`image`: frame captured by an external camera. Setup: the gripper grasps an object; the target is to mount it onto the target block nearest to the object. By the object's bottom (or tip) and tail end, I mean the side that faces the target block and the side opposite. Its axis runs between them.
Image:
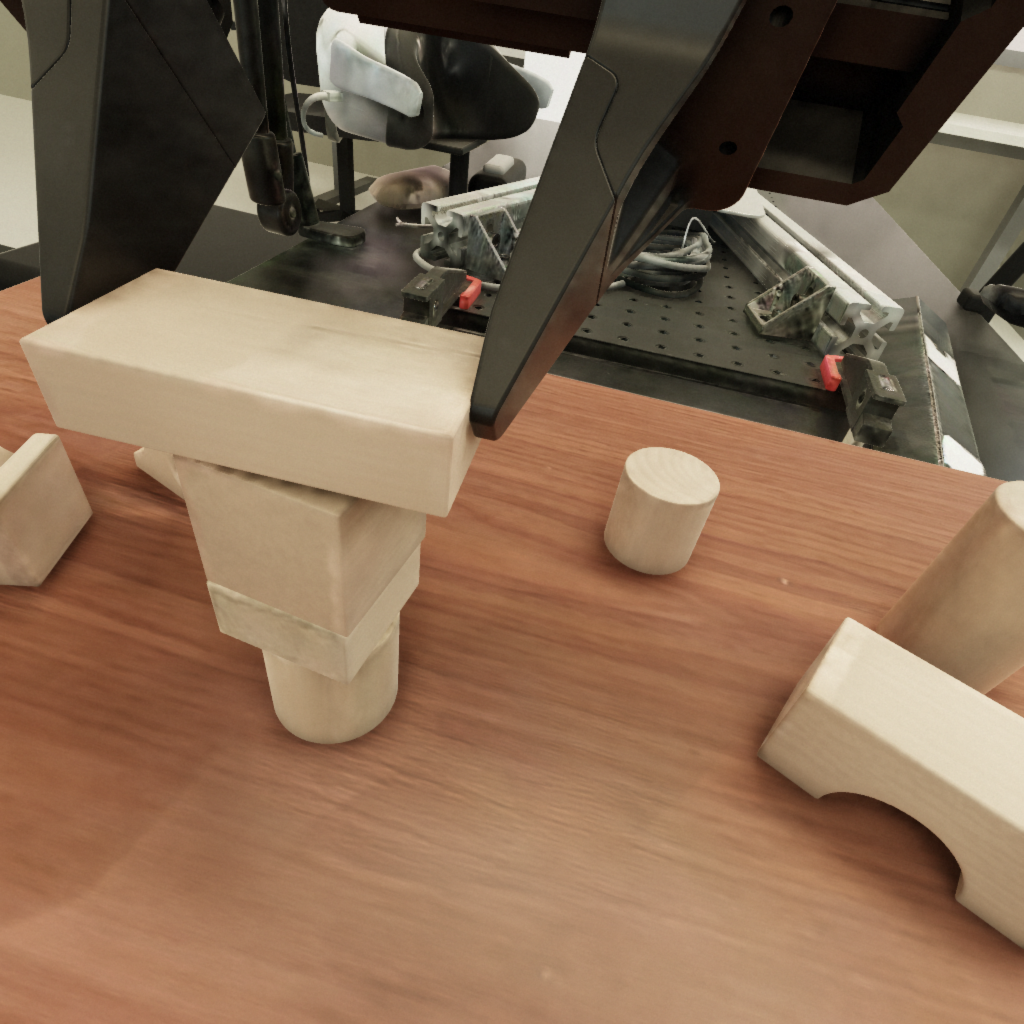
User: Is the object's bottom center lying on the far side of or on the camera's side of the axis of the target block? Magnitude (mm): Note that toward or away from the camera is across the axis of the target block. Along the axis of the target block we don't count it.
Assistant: far side, 1.3 mm
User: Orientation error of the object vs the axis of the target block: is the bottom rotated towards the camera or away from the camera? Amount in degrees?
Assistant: away, 1°
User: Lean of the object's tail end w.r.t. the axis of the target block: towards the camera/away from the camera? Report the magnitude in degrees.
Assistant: towards, 1°
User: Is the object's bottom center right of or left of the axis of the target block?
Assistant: left
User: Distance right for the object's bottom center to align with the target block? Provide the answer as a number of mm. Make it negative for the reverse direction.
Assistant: 2.7
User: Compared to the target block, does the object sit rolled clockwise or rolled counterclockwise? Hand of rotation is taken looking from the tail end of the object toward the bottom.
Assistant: counterclockwise
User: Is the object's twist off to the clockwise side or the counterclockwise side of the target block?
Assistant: counterclockwise
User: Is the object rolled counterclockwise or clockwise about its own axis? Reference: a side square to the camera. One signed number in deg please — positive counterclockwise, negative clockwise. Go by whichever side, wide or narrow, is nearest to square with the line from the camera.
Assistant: -31
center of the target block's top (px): (312, 435)
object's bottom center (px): (293, 420)
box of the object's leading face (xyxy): [55, 344, 493, 520]
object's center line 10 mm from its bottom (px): (285, 365)
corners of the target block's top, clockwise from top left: (167, 454), (287, 373), (434, 419), (344, 516)
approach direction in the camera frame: [-0.13, 0.76, 0.64]
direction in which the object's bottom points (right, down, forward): [-0.12, 0.74, 0.66]
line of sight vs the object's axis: 57°
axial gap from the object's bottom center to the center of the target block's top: 2.3 mm
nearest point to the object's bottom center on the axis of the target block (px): (311, 423)
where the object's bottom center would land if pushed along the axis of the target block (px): (294, 432)
